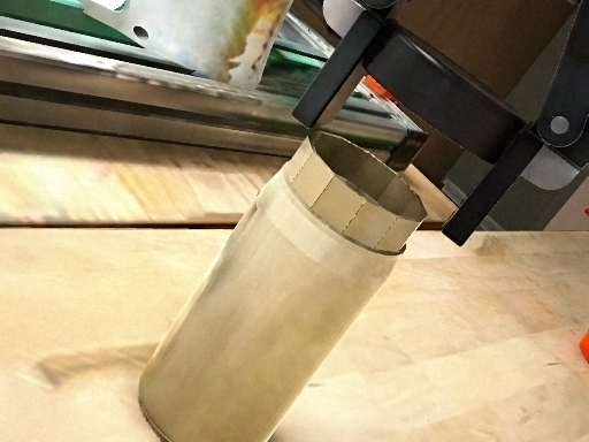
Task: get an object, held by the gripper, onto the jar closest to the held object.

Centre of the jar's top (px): (367, 175)
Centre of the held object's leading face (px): (428, 115)
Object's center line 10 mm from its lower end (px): (450, 87)
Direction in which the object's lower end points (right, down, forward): [-0.58, 0.78, 0.24]
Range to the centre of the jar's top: 31.0 cm
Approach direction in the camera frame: [-0.54, 0.76, 0.36]
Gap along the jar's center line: 0.0254 m
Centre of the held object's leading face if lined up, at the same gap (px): (418, 106)
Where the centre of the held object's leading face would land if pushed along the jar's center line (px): (378, 183)

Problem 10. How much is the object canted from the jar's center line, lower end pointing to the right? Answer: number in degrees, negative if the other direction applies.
-1

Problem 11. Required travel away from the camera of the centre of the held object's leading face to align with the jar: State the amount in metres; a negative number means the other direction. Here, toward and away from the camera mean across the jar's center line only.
0.0008

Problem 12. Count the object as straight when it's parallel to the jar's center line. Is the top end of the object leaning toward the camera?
No

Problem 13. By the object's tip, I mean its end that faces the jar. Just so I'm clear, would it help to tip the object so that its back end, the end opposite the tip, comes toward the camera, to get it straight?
Yes

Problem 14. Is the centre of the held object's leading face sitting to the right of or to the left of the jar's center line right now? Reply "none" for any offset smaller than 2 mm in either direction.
Right

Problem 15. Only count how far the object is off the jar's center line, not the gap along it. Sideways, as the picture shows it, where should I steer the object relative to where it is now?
Further left
